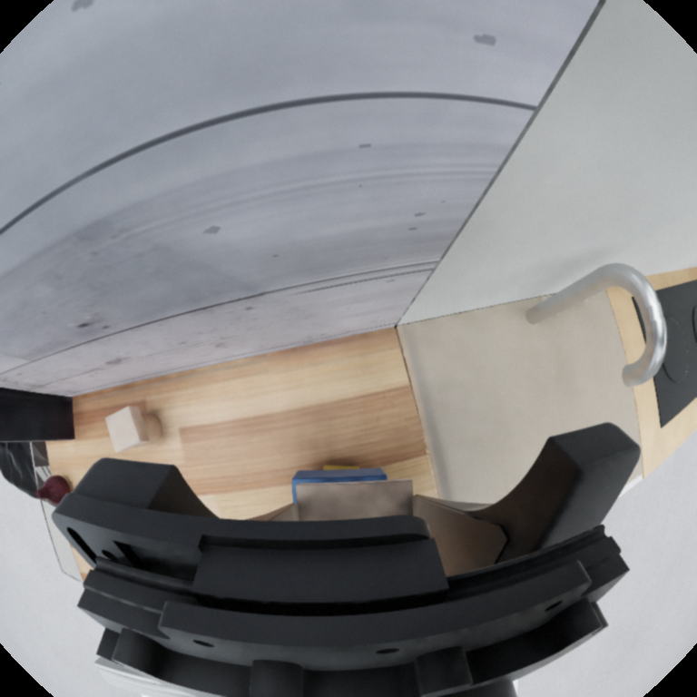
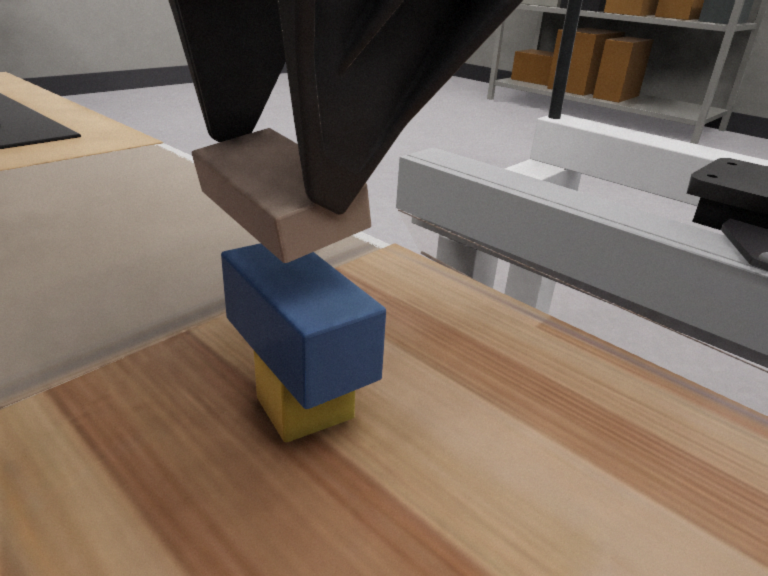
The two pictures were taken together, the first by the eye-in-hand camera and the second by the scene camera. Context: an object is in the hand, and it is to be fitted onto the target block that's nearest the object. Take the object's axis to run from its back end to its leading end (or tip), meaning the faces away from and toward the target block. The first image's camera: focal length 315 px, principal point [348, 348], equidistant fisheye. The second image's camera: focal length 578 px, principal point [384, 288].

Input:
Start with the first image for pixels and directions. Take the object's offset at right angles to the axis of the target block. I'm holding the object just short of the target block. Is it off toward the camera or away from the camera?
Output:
It's off toward the camera.
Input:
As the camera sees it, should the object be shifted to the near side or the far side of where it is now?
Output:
the far side
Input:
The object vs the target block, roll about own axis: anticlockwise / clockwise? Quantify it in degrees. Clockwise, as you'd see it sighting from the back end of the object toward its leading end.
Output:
clockwise, 0.3 degrees
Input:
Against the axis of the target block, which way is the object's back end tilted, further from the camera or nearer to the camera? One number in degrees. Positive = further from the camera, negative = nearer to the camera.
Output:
-10.0
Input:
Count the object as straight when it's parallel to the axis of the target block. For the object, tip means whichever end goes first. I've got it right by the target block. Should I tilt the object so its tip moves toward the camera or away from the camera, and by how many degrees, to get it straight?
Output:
Tip toward the camera, 10.0°
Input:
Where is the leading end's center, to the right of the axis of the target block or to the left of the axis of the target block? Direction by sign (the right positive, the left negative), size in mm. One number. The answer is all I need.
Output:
7.8
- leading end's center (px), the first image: [354, 506]
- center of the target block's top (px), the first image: [340, 499]
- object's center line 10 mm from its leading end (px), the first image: [355, 509]
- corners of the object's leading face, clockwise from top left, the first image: [299, 482], [407, 478], [409, 527], [301, 531]
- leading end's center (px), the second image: [280, 207]
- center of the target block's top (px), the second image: [297, 277]
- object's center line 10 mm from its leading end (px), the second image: [273, 176]
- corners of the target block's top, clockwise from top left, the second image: [218, 251], [293, 234], [389, 306], [303, 335]
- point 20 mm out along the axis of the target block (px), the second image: [296, 217]
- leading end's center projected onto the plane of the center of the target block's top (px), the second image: [282, 268]
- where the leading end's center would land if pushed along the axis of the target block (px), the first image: [352, 496]
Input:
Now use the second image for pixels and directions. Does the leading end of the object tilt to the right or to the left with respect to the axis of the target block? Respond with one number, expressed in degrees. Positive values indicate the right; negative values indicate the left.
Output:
8.6
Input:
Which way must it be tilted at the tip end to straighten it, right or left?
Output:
left
